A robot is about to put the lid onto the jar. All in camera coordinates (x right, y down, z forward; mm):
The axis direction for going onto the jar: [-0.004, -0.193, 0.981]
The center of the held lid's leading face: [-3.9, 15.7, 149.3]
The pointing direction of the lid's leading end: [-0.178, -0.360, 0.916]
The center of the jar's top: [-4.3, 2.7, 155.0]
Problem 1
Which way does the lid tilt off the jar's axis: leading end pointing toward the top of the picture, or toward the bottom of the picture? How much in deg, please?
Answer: 10° up
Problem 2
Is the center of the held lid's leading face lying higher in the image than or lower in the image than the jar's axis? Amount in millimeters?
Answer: 12 mm lower
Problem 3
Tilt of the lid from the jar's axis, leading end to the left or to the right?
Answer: left
